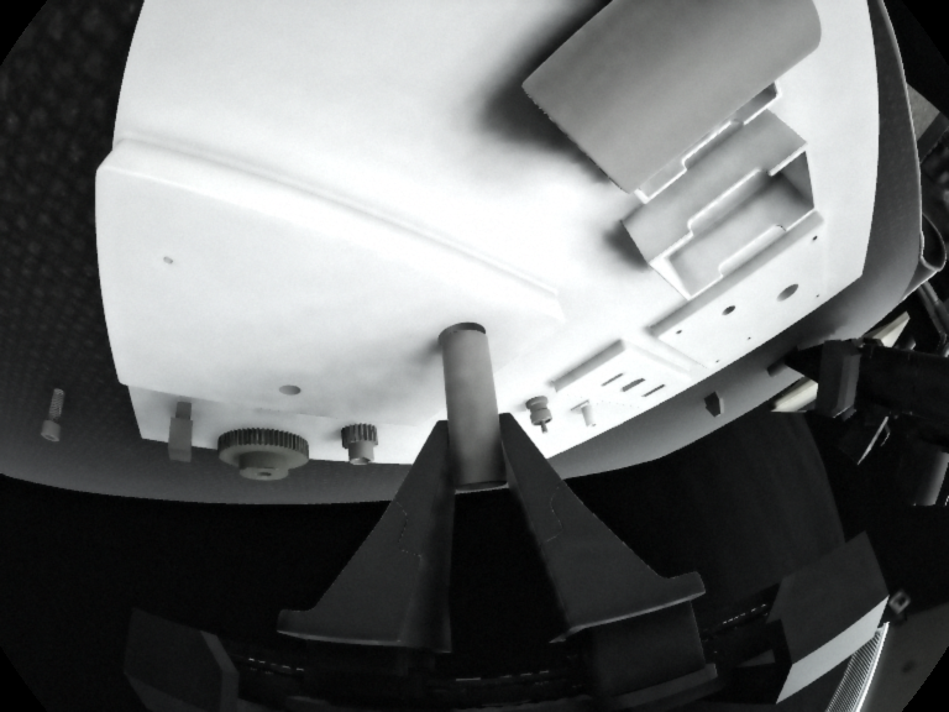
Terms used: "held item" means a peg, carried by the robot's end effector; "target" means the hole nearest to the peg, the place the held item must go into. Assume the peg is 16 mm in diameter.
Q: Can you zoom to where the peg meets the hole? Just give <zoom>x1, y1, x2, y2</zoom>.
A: <zoom>350, 310, 590, 550</zoom>
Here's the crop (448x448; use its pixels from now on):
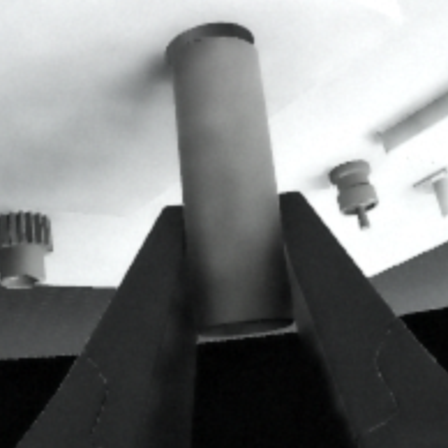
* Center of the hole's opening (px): (209, 49)
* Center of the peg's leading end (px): (214, 57)
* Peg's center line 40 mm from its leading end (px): (239, 273)
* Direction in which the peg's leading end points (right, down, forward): [-0.11, -0.89, 0.44]
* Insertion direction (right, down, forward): [-0.20, -0.85, 0.48]
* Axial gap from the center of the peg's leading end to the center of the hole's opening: 2.9 mm
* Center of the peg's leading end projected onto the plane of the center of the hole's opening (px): (211, 44)

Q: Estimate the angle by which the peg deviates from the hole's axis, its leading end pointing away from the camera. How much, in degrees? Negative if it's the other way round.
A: -3

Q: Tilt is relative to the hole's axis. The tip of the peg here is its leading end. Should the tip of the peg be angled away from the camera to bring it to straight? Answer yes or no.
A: yes

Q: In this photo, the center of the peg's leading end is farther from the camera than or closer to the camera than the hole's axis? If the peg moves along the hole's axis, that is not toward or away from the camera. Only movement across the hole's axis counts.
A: Closer

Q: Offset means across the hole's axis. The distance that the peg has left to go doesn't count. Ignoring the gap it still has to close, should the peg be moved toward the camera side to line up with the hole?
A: No
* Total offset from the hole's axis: 1.8 mm
